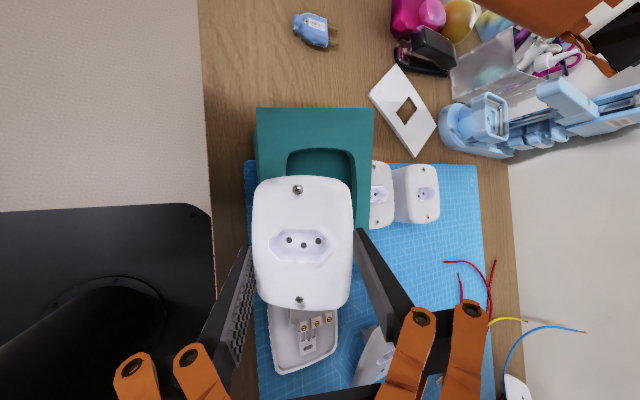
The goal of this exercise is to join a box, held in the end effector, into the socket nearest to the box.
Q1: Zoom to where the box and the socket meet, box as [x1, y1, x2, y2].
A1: [220, 130, 440, 350]
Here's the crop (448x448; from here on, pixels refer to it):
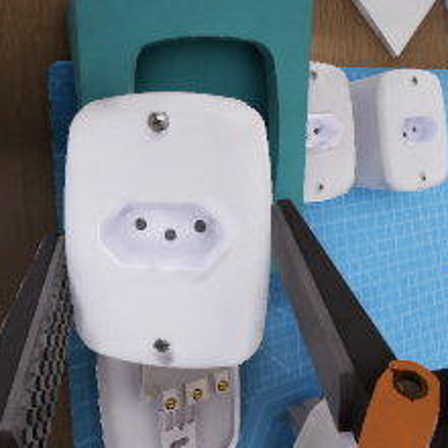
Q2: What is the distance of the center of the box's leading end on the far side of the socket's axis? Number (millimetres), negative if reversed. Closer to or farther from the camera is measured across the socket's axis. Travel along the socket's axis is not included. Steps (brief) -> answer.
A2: Leading end at (193, 202), socket at (204, 137)
Gap along the axis ≈ 14.6 mm
Pushed straight in, it lands at (192, 190)
Its miss has a component of 50.9 px away from the camera
Scale that way ≈ 2.34 px/mm
Offset = 50.9 / 2.34 = 21.8 mm
Answer: 21.8
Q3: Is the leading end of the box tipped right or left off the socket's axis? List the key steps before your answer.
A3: Leading end at (193, 202)
30 mm back along its center line: (174, 221)
If it were straight, that would be at (196, 234)
The difference has a component of 19.6 px left
At about 3.1 px/mm, that's 19.6 / 3.1 = 6.3 mm
Its rear end leans asin(6.3 / 30) = 12° that way, so its leading end points right
Answer: right
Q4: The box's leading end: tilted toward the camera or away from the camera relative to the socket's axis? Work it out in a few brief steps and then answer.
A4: Leading end at (193, 202)
30 mm back along its center line: (174, 221)
If it were straight, that would be at (196, 234)
The difference has a component of 15.2 px toward the camera
At about 2.9 px/mm, that's 15.2 / 2.9 = 5.2 mm
Its rear end leans asin(5.2 / 30) = 10° that way, so its leading end points away from the camera
Answer: away
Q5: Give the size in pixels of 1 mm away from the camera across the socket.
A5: 2.4
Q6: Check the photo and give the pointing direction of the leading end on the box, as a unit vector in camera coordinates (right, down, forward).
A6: [0.18, -0.07, 0.98]
